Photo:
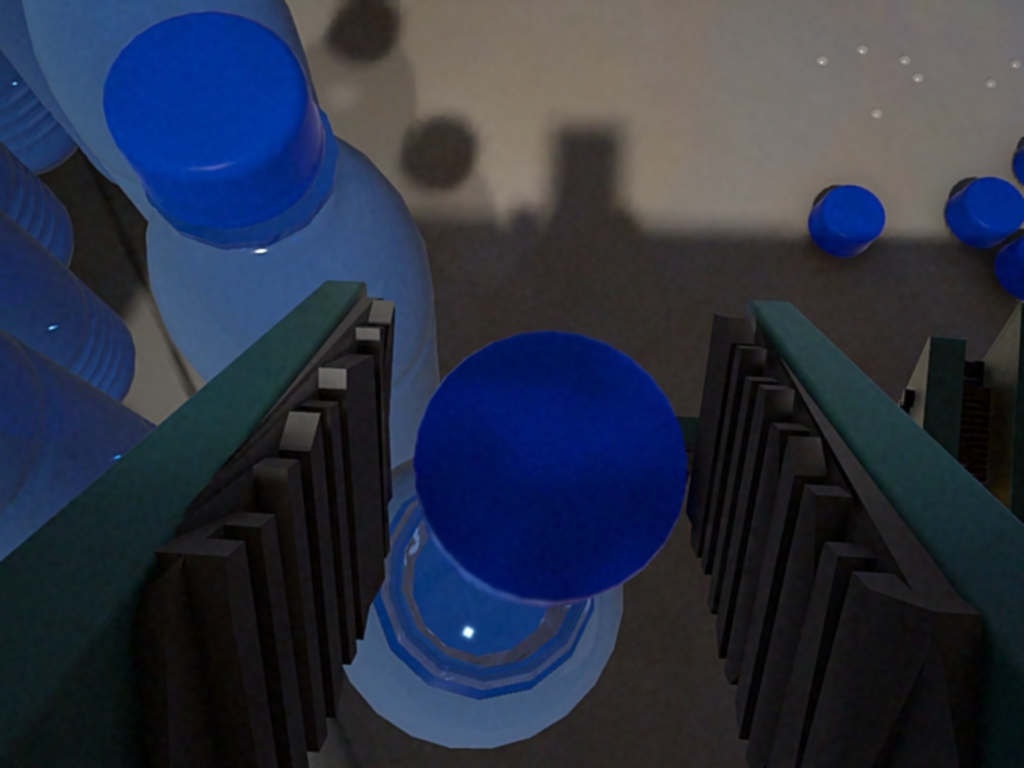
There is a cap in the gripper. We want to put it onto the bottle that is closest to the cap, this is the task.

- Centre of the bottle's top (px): (490, 572)
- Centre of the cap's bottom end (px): (541, 478)
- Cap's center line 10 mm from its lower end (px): (549, 462)
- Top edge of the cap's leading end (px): (540, 360)
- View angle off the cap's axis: 11°
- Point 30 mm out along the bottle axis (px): (506, 554)
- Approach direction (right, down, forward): [-0.07, 0.29, 0.96]
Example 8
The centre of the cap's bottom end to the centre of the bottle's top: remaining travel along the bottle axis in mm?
Can't tell exactly from nearly end-on: roughly 0 to 11 mm. A look from the side would help.
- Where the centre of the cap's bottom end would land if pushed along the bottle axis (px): (536, 486)
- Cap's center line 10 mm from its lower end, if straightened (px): (551, 462)
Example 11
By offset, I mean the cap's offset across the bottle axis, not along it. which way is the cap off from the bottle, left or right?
right
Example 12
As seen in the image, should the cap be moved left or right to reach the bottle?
Left
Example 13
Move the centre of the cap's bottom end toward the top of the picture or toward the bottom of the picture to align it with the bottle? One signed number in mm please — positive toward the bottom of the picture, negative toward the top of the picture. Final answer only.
10.5
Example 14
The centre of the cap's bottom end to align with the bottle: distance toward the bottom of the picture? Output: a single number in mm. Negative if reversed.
10.5
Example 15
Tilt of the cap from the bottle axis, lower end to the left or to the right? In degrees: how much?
Right, 1°
